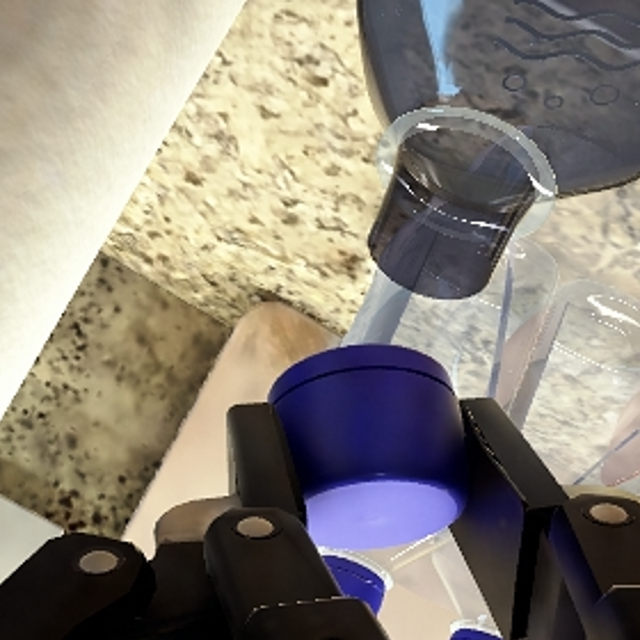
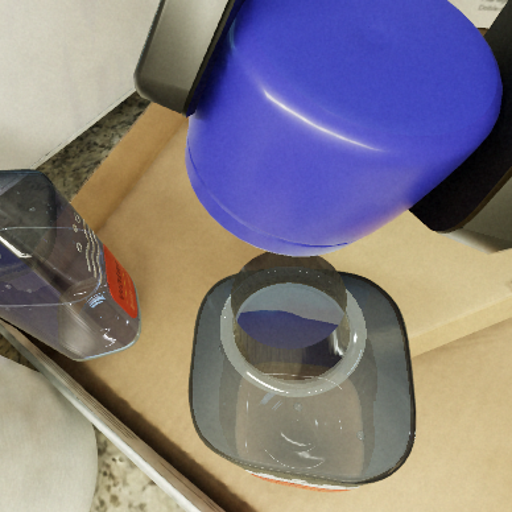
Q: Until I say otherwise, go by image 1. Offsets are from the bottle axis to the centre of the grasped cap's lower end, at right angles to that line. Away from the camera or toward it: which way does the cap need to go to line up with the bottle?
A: away
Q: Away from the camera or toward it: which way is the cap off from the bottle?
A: toward
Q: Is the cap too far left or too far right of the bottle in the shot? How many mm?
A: Left, 2 mm
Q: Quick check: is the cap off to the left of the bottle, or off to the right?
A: It's off to the left.
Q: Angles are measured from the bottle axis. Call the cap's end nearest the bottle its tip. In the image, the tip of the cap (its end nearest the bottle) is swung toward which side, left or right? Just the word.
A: left
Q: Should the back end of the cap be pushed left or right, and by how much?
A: Left, 26°
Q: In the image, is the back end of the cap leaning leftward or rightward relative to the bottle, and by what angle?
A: Rightward, 26°
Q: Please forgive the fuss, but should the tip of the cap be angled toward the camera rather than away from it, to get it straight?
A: Yes
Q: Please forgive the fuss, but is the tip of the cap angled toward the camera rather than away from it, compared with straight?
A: No
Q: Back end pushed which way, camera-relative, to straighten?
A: Away from the camera.
